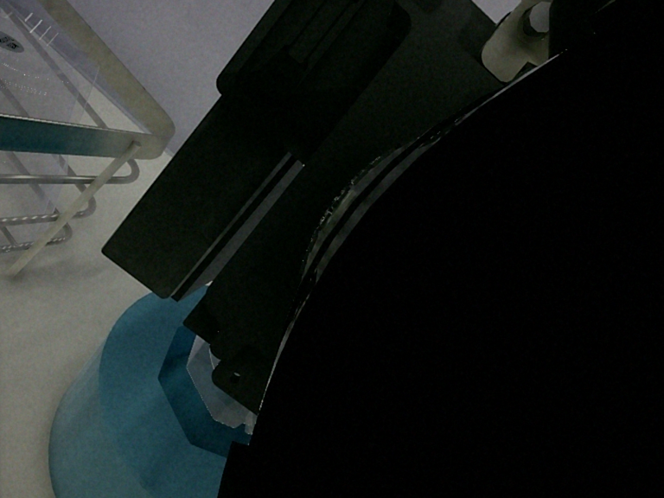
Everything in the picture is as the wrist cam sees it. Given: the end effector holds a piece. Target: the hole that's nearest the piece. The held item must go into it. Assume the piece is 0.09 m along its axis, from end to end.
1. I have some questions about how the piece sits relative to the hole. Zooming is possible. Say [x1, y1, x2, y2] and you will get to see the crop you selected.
[110, 228, 380, 498]
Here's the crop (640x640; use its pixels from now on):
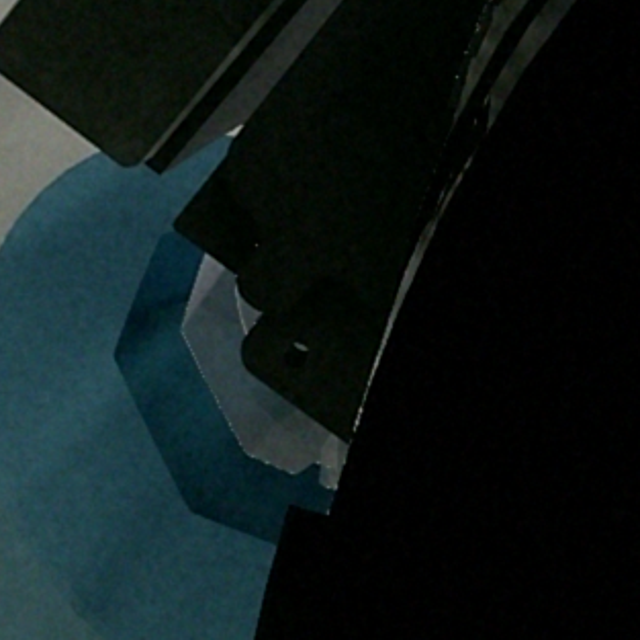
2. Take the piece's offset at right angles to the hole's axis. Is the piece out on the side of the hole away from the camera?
Yes
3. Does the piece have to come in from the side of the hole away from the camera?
Yes
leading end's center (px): (330, 340)
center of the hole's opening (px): (301, 365)
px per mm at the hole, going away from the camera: 3.7
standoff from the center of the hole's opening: 6 mm
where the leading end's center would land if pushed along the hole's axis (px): (313, 356)
